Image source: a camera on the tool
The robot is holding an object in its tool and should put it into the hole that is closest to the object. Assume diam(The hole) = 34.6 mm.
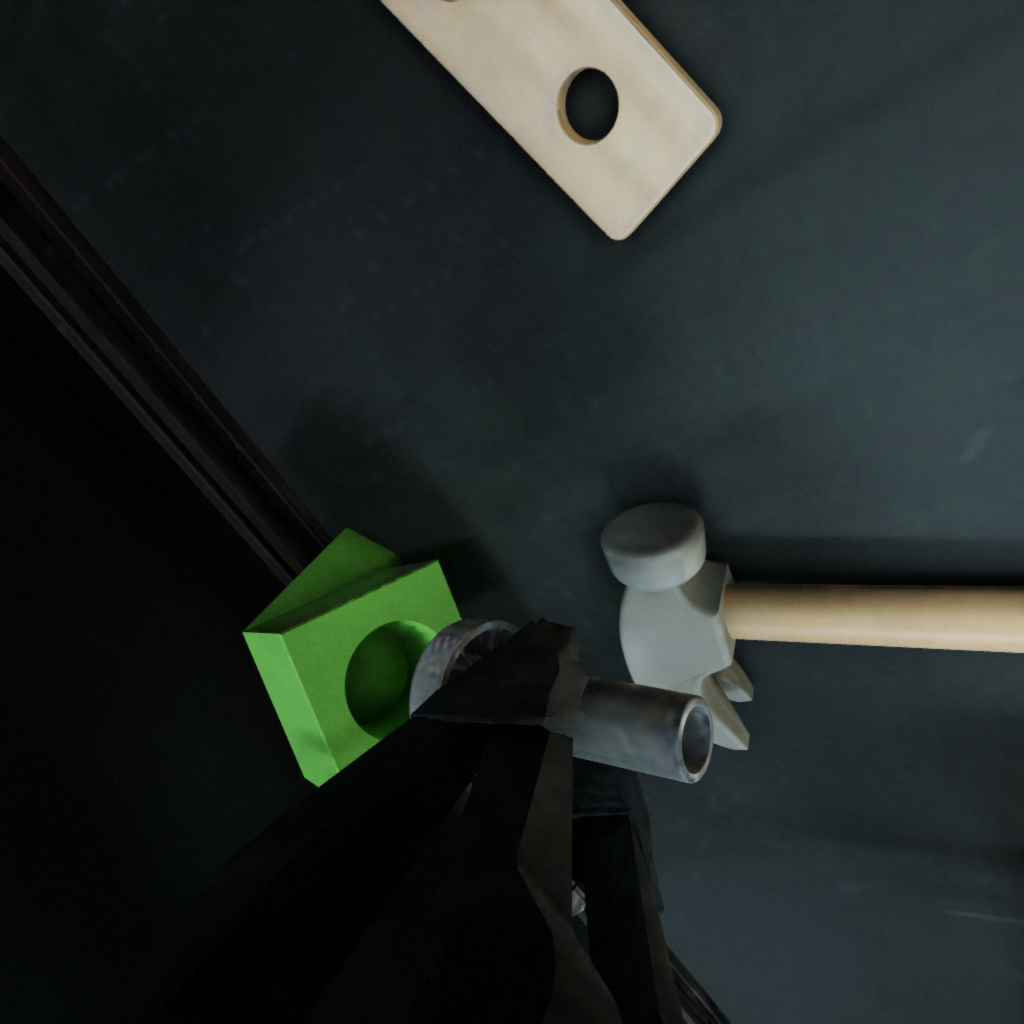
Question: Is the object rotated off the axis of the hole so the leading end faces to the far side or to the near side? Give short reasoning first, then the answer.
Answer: If it were straight, the object would be seen about 30° from end-on
It's seen about 45° from end-on
Its rear end leans 45 - 30 = 15° to the far side, so its leading end points to the near side
Answer: Near side
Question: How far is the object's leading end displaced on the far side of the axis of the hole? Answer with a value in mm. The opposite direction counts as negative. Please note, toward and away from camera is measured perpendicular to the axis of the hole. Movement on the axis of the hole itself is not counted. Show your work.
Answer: Leading end at (461, 690), hole at (402, 680)
Gap along the axis ≈ 48.8 mm
Pushed straight in, it lands at (376, 675)
Its miss has a component of 25.6 px to the near side
Scale that way ≈ 3.17 px/mm
Offset = 25.6 / 3.17 = 8.1 mm
Answer: -8.1
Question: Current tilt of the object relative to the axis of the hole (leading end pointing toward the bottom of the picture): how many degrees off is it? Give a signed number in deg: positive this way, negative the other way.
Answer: -1
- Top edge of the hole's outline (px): (414, 621)
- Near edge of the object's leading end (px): (407, 681)
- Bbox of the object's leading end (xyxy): [405, 618, 508, 764]
